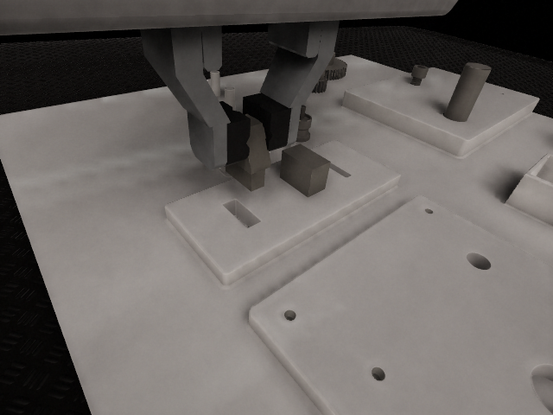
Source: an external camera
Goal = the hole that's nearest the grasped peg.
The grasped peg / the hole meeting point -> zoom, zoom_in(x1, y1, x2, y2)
zoom_in(190, 130, 310, 250)
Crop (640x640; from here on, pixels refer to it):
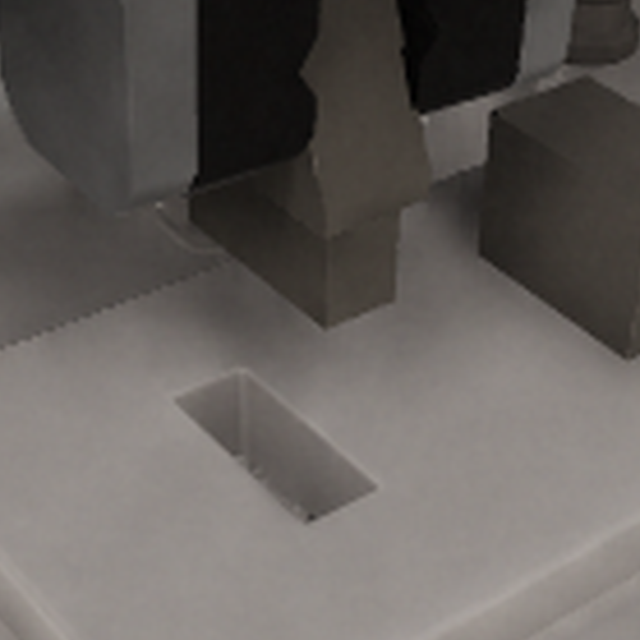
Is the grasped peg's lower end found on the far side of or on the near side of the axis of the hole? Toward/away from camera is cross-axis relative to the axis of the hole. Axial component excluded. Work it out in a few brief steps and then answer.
Leading end at (289, 259), hole at (273, 440)
Gap along the axis ≈ 15.9 mm
Pushed straight in, it lands at (288, 414)
Its miss has a component of 26.2 px to the far side
Scale that way ≈ 7.61 px/mm
Offset = 26.2 / 7.61 = 3.4 mm
Answer: far side
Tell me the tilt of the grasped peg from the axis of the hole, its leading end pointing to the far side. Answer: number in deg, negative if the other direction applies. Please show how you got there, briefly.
If it were straight, the grasped peg would be seen about 56° from end-on
It's seen about 56° from end-on
Its back end leans 56 - 56 = 0°
Answer: 0
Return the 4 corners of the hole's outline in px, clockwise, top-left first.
(170, 396), (243, 365), (381, 486), (305, 523)
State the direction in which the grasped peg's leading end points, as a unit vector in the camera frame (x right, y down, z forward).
[-0.08, 0.77, 0.63]
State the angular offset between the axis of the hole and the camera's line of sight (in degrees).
50
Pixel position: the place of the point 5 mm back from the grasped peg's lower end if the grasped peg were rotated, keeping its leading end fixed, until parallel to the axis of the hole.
(289, 205)
